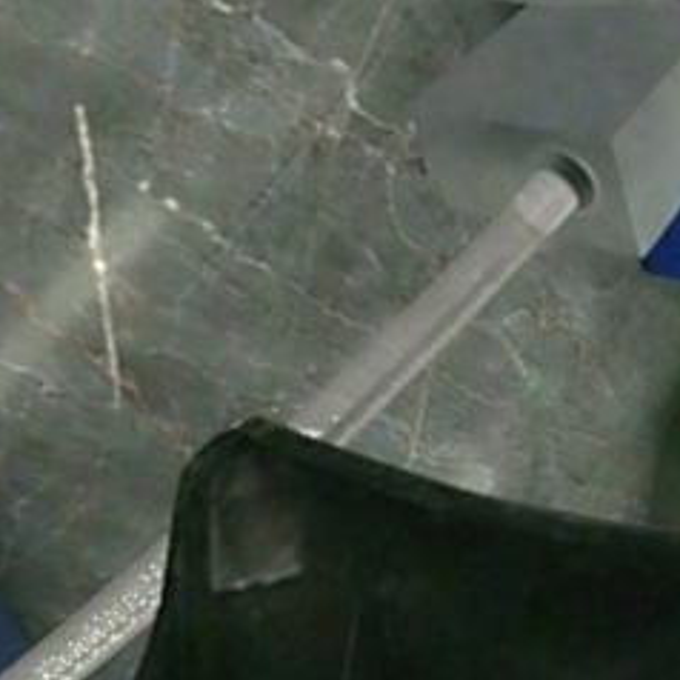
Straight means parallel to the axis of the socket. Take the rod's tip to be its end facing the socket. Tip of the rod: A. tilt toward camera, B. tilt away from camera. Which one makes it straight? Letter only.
B
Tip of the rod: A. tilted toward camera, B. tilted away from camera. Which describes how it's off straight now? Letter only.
A
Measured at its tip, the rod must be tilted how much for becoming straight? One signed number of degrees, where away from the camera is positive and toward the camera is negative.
+11°
